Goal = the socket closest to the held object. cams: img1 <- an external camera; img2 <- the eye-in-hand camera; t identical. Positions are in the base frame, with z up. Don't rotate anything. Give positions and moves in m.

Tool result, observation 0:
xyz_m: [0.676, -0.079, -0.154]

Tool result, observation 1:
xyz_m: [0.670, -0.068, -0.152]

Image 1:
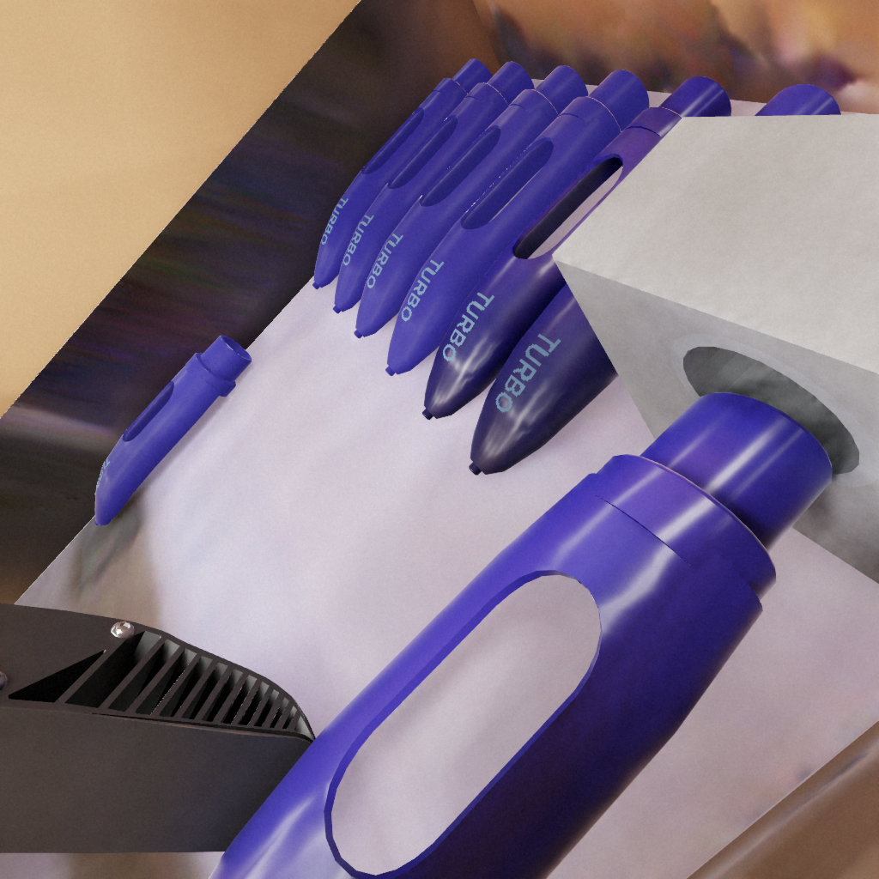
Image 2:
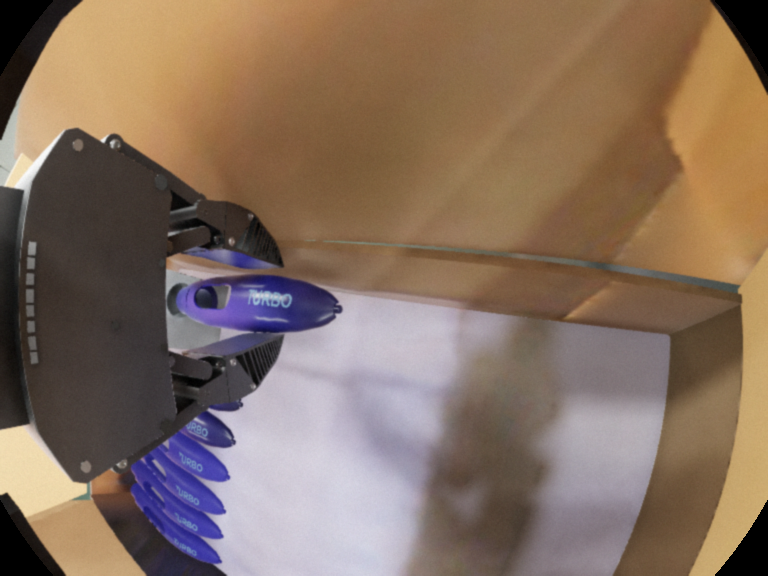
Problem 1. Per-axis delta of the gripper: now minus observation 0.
[-0.006, 0.011, 0.002]
